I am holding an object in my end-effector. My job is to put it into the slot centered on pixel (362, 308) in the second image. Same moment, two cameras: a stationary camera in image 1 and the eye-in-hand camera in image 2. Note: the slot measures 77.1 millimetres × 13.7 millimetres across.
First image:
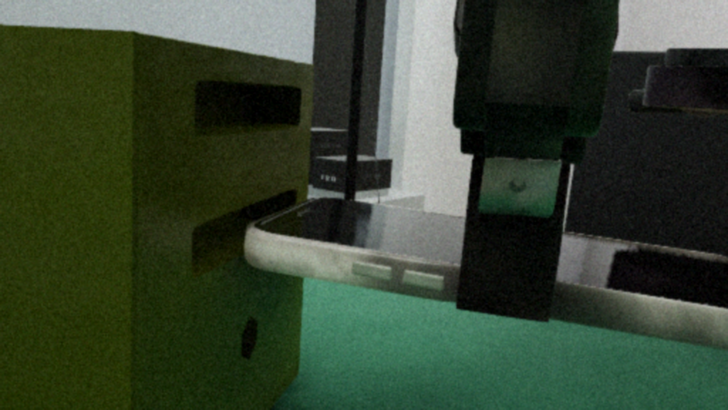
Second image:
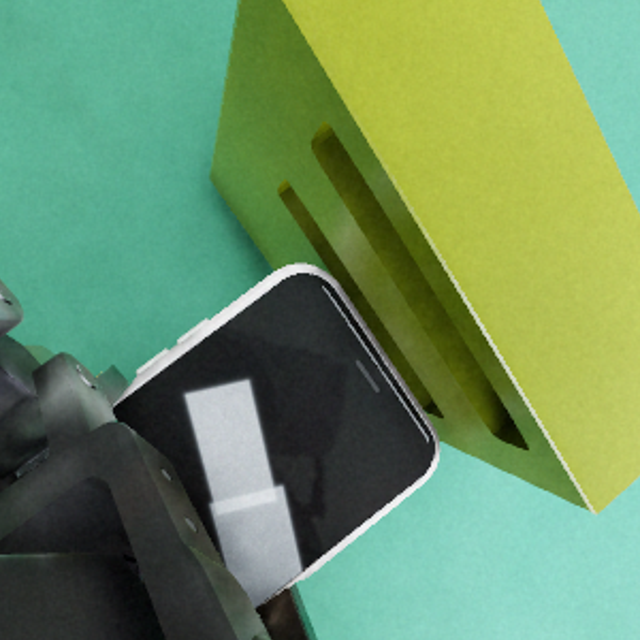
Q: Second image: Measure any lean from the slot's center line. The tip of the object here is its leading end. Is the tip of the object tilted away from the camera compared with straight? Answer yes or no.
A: no
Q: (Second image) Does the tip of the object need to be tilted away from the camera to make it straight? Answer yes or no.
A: yes
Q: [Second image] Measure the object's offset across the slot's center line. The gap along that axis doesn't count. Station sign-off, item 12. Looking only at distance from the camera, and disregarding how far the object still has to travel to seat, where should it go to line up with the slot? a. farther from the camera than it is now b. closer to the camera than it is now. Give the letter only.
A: b
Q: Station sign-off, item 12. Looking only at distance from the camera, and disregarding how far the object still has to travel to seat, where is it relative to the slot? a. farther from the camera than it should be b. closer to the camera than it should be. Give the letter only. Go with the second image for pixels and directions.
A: a
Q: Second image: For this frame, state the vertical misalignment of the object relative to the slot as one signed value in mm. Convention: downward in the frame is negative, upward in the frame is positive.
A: -14.2 mm
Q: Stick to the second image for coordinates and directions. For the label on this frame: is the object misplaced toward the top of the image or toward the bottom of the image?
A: Bottom
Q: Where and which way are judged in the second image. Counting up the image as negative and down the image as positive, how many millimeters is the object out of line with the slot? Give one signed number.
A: +14.2 mm
